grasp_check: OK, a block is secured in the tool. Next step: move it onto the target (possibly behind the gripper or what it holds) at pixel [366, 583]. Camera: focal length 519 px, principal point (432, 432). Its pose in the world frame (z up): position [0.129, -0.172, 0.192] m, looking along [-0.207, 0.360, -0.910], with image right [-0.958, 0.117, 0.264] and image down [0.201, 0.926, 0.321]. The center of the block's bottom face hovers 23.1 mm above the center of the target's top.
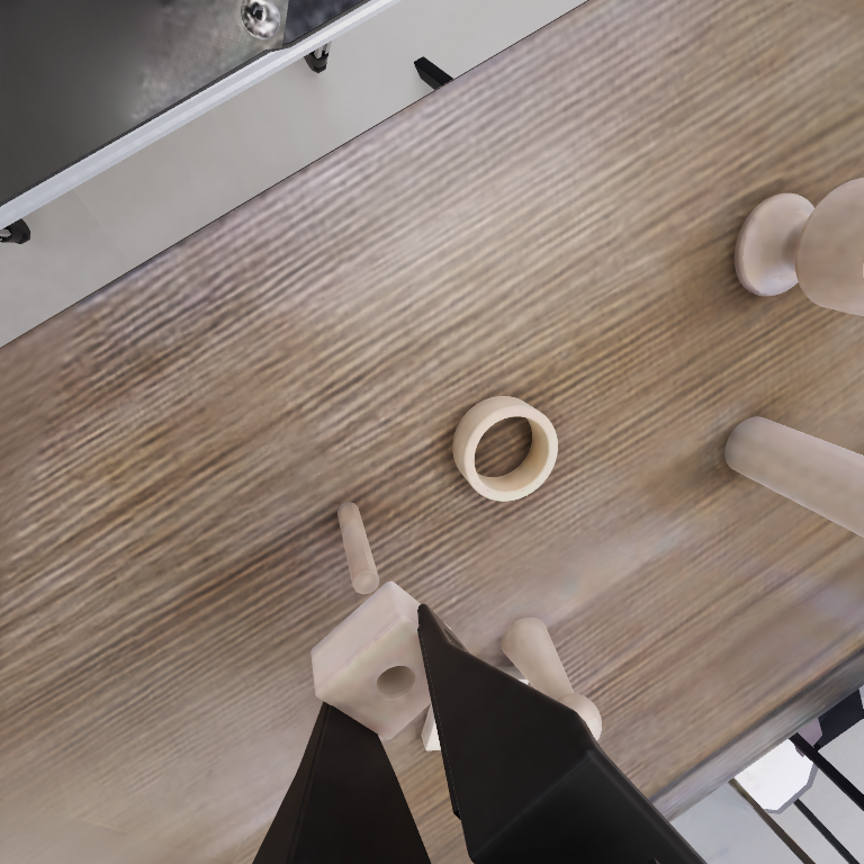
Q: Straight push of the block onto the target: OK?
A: Not yet. Shift the block 1 mm left and 3 mm towards the camera. Then push it straight on.

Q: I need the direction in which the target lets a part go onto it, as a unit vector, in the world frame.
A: [0.00, 0.00, -1.00]

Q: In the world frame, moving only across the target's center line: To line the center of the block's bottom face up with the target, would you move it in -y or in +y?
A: -y

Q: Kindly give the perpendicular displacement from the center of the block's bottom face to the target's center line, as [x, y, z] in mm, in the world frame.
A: [0.9, -3.3, 0.0]

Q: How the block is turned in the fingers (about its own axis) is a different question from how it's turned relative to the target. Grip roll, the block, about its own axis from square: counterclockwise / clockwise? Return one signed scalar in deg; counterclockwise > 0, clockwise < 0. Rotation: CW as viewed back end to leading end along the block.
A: 1

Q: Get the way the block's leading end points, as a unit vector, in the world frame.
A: [0.02, -0.02, -1.00]

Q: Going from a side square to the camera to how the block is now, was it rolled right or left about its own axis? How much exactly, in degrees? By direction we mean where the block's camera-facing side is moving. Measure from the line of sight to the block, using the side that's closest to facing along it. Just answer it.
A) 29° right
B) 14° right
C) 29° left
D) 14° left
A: C
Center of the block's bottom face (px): (383, 640)
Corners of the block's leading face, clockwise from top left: (308, 651), (389, 577), (452, 629), (377, 697)
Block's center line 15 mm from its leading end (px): (395, 680)
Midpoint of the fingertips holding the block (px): (394, 656)
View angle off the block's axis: 43°
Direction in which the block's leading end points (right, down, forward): [-0.29, -0.33, 0.90]
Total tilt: 2°
